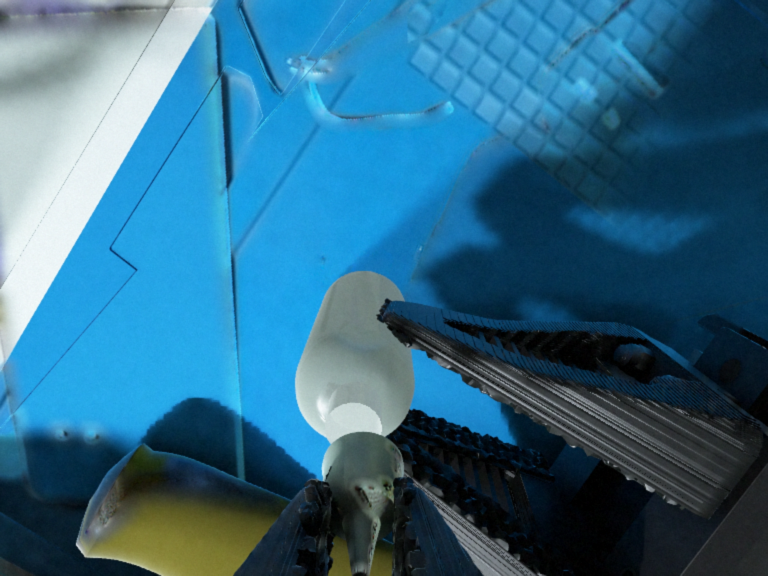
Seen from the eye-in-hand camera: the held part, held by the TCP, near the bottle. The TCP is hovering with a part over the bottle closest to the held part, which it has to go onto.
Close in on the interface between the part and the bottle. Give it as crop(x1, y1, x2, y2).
crop(190, 326, 440, 576)
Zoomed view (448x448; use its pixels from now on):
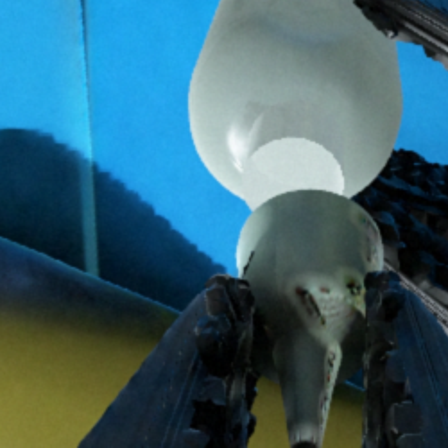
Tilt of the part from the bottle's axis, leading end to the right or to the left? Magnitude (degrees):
1° left
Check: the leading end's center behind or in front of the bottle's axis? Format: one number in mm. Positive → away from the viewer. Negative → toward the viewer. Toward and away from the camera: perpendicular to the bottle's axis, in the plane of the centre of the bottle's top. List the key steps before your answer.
Leading end at [310, 248], bottle at [292, 184]
Gap along the axis ≈ 4.8 mm
Pushed straight on, it lands at [312, 222]
Its miss has a component of 37.1 px away from the viewer
Scale that way ≈ 8.44 px/mm
Offset = 37.1 / 8.44 = 4.4 mm
So: 4.4
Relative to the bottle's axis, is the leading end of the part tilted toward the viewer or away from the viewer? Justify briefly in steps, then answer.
Leading end at [310, 248]
20 mm back along its center line: [305, 411]
If it were straight, that would be at [302, 385]
The difference has a component of 27.2 px away from the viewer
At about 10.14 px/mm, that's 27.2 / 10.14 = 2.7 mm
Its rear end leans asin(2.7 / 20) = 8° that way, so its leading end points toward the viewer
So: Toward
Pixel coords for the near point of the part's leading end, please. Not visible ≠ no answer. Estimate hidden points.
[315, 188]
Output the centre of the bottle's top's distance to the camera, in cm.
10.9 cm
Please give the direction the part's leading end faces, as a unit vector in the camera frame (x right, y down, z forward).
[-0.01, -0.39, 0.92]
